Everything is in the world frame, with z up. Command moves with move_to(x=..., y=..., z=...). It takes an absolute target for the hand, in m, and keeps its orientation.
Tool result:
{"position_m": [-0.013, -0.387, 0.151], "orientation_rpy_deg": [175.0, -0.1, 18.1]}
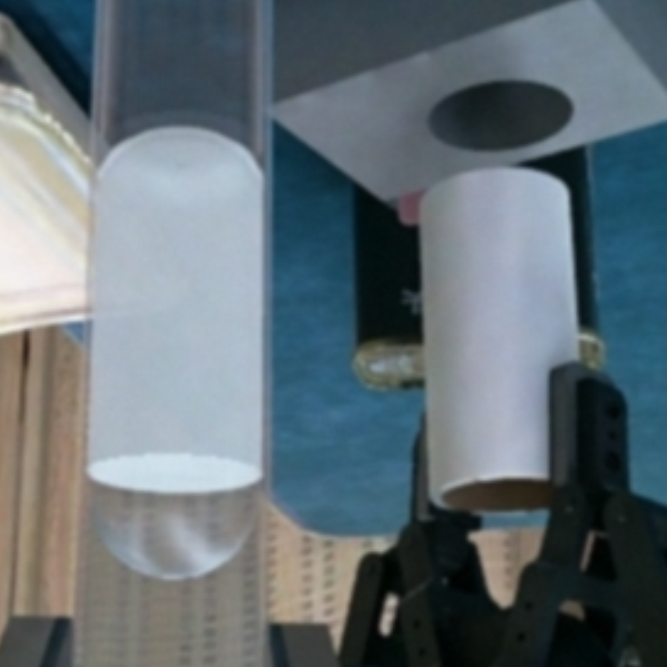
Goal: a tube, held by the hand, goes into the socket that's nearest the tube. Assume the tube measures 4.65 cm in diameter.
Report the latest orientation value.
[175.0, -0.1, 18.1]

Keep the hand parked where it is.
move_to(x=-0.013, y=-0.387, z=0.151)
